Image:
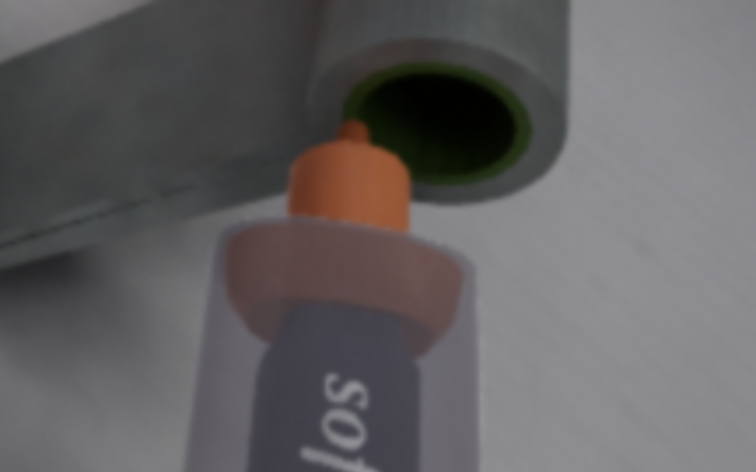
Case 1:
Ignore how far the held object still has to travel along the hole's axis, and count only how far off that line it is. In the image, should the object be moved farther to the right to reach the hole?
Yes

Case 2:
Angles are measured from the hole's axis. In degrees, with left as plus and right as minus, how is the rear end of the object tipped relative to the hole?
-4.3°

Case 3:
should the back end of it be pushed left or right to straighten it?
left
